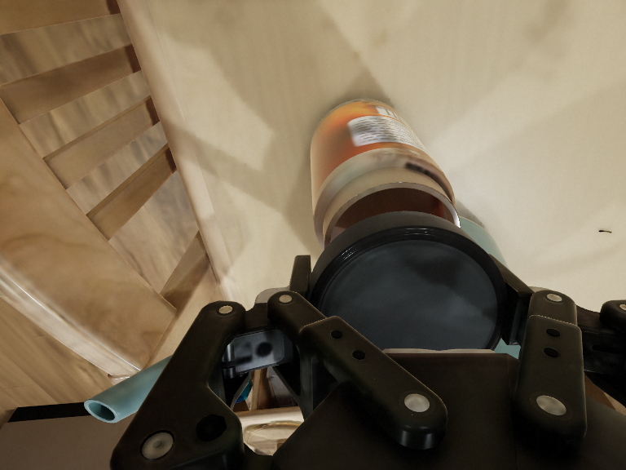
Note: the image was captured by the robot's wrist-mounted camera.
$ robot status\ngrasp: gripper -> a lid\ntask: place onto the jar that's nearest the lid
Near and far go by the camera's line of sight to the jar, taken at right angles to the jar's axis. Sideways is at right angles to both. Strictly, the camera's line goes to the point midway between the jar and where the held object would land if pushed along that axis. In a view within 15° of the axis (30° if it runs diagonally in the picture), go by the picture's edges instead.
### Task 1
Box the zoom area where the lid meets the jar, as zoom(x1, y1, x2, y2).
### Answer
zoom(250, 110, 600, 460)
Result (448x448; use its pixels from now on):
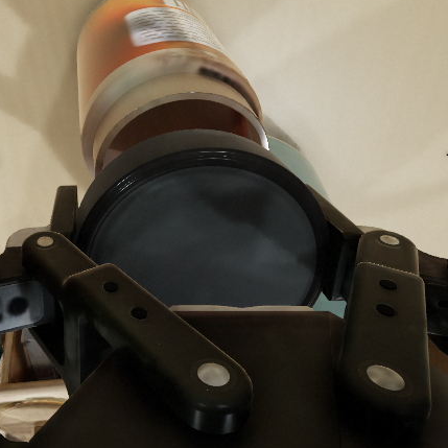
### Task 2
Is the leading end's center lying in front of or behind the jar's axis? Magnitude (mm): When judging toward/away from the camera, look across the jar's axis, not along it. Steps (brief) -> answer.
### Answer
Leading end at (188, 239), jar at (181, 170)
Gap along the axis ≈ 34.5 mm
Pushed straight on, it lands at (169, 174)
Its miss has a component of 0.7 px away from the viewer
Scale that way ≈ 2.06 px/mm
Offset = 0.7 / 2.06 = 0.3 mm
Answer: 0.3 mm behind
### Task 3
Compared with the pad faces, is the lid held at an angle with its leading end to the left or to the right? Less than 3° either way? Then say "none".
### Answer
none
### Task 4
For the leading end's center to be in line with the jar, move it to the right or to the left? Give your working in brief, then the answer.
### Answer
Leading end at (188, 239), jar at (181, 170)
Gap along the axis ≈ 34.5 mm
Pushed straight on, it lands at (169, 174)
Its miss has a component of 13.0 px to the left
Scale that way ≈ 2.67 px/mm
Offset = 13.0 / 2.67 = 4.9 mm
Answer: Right
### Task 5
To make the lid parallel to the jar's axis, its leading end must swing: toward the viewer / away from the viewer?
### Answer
Toward
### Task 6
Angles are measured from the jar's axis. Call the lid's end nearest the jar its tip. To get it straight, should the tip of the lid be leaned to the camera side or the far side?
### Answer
Lean it 14° to the camera side.
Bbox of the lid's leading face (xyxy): [73, 128, 305, 332]
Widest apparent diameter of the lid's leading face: 234 px
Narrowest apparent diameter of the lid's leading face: 201 px
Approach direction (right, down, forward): [-0.02, -0.57, 0.82]
